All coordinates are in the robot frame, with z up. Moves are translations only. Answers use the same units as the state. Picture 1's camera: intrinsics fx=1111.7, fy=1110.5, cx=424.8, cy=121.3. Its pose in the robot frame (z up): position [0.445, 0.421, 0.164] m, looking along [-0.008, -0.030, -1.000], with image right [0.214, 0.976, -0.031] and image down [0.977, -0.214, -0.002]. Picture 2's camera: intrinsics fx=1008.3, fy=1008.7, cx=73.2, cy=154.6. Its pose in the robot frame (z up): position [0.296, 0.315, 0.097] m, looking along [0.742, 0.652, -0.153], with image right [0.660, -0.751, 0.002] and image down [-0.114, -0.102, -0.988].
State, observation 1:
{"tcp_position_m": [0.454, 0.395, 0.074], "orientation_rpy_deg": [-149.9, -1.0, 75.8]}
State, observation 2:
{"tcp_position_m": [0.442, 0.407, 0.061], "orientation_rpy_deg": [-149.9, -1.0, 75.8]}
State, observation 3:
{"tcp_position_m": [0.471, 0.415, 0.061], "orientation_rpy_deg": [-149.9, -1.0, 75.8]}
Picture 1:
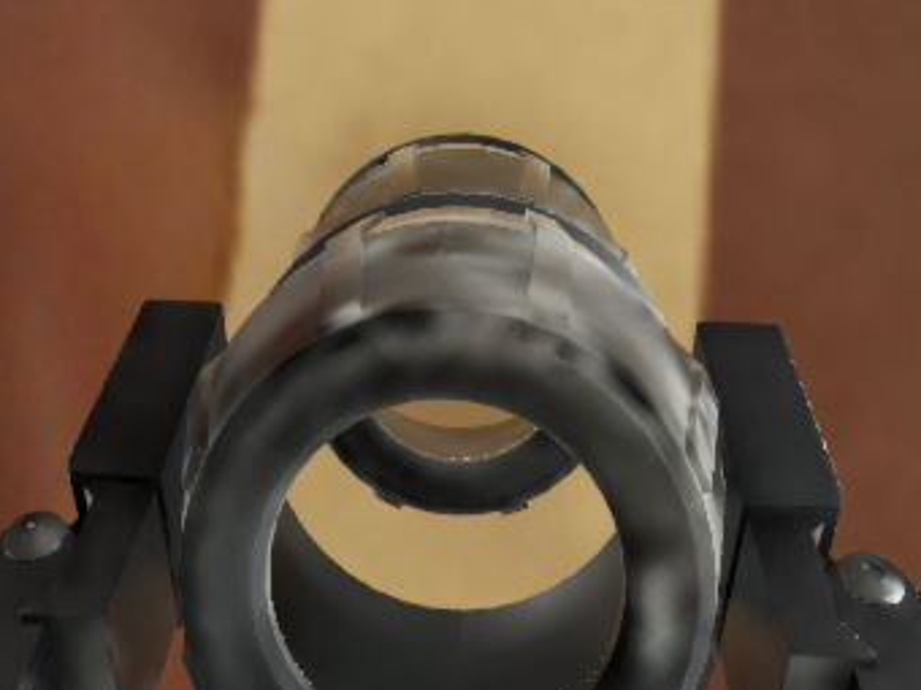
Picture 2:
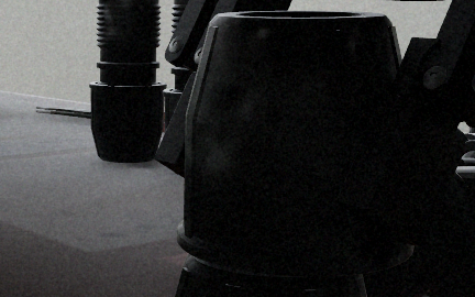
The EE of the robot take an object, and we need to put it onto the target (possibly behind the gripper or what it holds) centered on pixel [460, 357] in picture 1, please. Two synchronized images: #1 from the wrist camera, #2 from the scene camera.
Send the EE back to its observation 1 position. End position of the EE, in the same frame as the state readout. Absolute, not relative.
[0.454, 0.395, 0.074]

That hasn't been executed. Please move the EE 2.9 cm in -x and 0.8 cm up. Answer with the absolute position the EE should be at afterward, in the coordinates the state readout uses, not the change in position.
[0.442, 0.415, 0.069]
